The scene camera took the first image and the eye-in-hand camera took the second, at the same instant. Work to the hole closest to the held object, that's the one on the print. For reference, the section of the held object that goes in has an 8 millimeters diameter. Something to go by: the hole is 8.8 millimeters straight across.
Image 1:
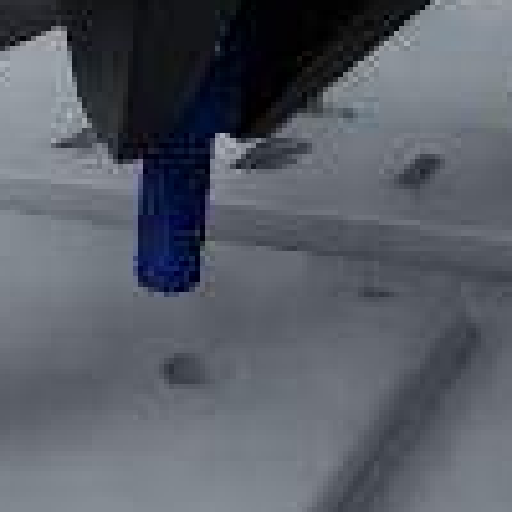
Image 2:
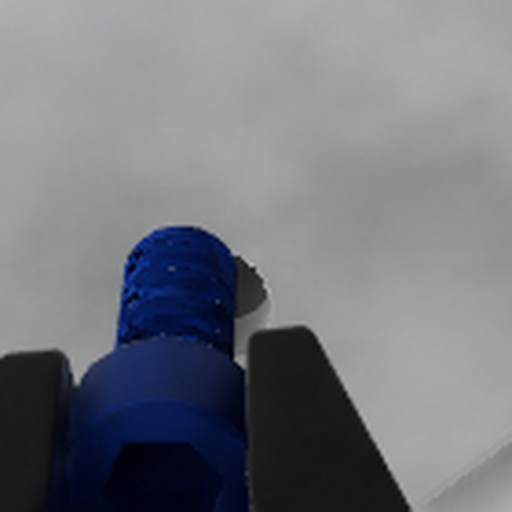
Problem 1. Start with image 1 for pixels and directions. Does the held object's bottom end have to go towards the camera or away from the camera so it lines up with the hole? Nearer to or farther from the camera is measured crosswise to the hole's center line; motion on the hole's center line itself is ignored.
towards
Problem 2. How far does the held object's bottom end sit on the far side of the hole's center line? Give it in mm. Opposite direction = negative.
5
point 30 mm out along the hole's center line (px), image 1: (192, 121)
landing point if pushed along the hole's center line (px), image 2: (194, 229)
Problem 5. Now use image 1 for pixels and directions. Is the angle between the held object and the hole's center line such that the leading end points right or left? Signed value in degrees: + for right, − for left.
-6
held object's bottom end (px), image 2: (181, 271)
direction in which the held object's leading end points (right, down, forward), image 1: [-0.06, 0.73, 0.68]
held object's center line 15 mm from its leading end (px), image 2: (172, 378)
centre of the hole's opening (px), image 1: (198, 368)
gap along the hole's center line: 10 mm
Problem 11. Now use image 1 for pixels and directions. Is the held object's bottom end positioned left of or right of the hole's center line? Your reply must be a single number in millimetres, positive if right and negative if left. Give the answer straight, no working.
-4
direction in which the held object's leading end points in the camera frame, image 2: [0.01, -0.50, 0.86]
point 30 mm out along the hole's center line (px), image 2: (170, 463)
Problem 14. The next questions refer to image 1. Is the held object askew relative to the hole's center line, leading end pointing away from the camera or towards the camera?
away
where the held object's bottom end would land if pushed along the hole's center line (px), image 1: (170, 350)
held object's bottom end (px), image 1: (167, 276)
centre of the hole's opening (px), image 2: (211, 306)
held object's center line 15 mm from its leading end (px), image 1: (176, 160)
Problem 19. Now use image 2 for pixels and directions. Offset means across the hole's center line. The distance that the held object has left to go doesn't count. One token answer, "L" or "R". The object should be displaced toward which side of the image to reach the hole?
R
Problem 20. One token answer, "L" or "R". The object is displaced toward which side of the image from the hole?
L
